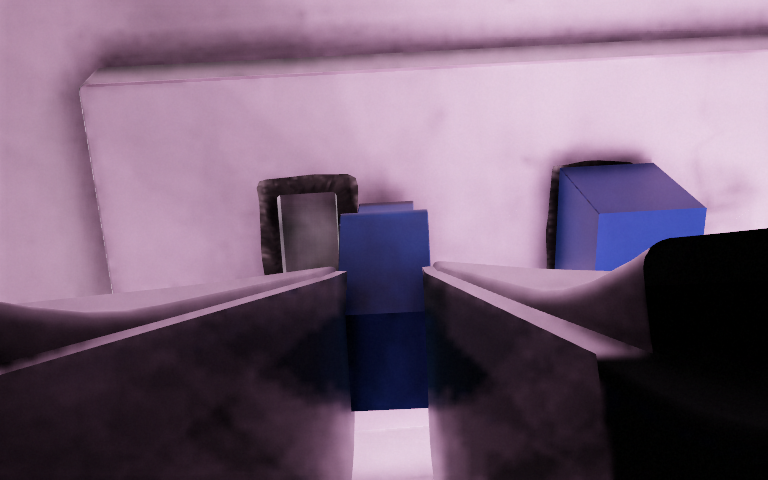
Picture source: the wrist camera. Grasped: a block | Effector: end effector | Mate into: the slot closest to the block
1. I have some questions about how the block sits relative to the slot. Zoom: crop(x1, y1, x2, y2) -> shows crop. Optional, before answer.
crop(60, 70, 470, 480)
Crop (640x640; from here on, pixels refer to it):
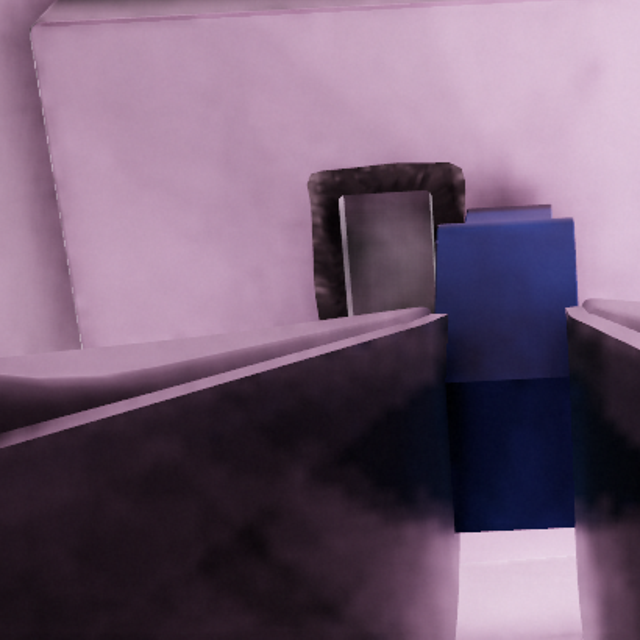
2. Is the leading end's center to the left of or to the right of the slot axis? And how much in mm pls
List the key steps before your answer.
Leading end at [516, 321], slot at [392, 305]
Gap along the axis ≈ 4.2 mm
Pushed straight in, it lands at [511, 299]
Its miss has a component of 118.5 px right
Scale that way ≈ 12.47 px/mm
Offset = 118.5 / 12.47 = 9.5 mm
Final answer: 9.5 mm right
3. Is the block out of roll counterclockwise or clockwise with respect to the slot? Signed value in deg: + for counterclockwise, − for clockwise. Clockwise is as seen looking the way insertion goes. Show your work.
Across its leading end, its midline runs from [474, 323] to [557, 319]
Matched to the slot, that would run from [474, 323] to [557, 320]
So it's rolled about 1° counterclockwise
Final answer: 1
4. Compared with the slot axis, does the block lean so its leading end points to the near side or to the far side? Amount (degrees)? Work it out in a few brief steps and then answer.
If it were straight, the block would be seen about 26° from end-on
It's seen about 18° from end-on
Its rear end leans 26 - 18 = 8° to the near side, so its leading end points to the far side
Final answer: 8° to the far side
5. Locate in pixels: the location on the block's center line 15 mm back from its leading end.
[514, 389]
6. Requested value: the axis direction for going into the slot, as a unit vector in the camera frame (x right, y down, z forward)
[-0.09, -0.38, 0.92]
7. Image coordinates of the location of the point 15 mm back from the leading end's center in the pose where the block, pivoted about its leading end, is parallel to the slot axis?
[537, 414]
